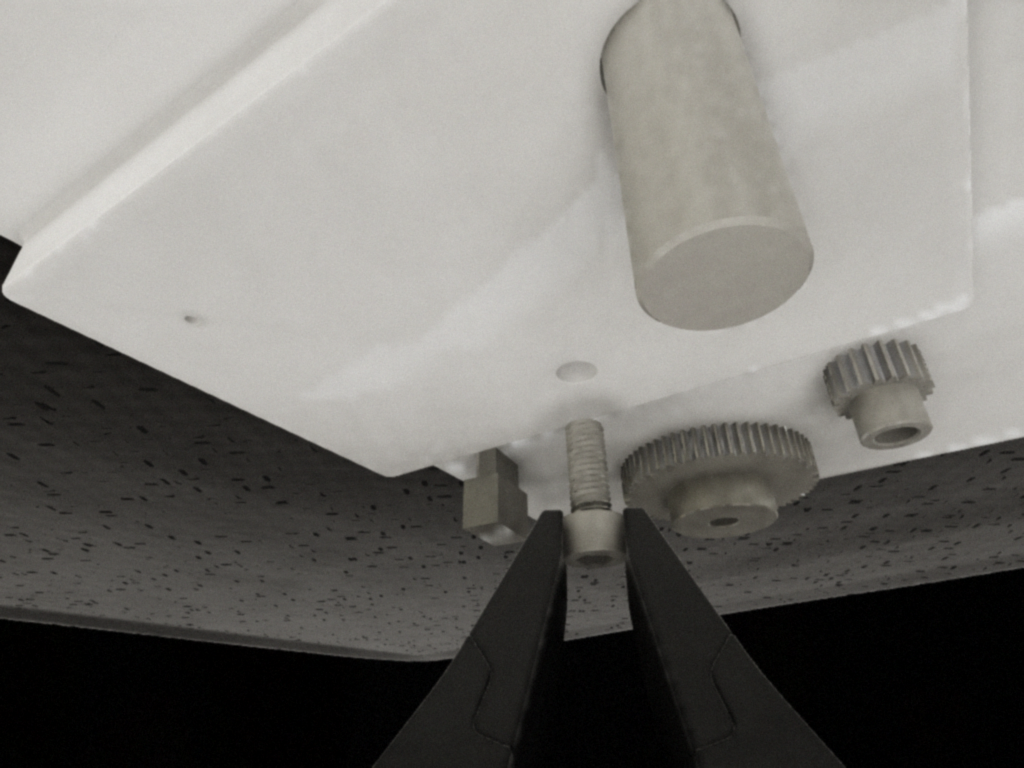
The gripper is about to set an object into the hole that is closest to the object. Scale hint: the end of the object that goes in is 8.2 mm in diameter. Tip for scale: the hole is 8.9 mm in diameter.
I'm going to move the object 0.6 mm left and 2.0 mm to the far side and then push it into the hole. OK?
No. That move goes the wrong way. Shift the object 0.6 mm left and 2.0 mm to the near side. Then slide it straight in.

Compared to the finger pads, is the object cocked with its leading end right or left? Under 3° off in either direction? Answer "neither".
neither

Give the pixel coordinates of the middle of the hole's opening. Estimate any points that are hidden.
(576,373)

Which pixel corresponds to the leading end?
(584,427)

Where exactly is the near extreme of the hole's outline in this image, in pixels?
(575,362)

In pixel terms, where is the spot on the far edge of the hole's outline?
(577,383)

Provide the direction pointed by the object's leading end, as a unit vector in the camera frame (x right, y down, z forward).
[-0.02, -0.86, 0.51]

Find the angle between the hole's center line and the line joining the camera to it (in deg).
58.3°

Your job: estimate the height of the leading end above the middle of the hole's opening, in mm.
12.6 mm

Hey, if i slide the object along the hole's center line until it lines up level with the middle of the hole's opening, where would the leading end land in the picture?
(580,377)

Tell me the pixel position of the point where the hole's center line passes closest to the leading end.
(580,423)
